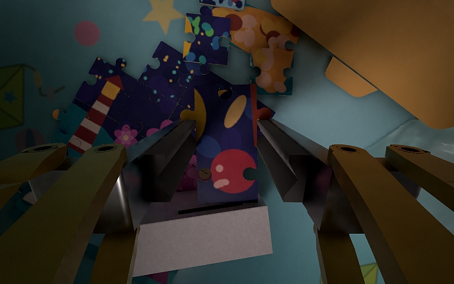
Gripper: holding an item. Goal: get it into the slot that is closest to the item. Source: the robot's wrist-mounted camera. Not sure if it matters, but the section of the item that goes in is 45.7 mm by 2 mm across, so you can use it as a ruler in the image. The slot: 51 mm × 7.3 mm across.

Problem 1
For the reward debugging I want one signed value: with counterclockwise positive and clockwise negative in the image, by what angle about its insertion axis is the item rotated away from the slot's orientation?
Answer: -4°
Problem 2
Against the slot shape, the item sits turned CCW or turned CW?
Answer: CW
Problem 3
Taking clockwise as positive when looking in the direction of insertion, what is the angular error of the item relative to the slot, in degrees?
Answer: 4°
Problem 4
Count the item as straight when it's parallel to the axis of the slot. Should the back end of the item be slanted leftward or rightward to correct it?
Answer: It should be slanted leftward.
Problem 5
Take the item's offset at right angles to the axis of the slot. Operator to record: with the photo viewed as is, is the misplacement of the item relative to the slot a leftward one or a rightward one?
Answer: Rightward
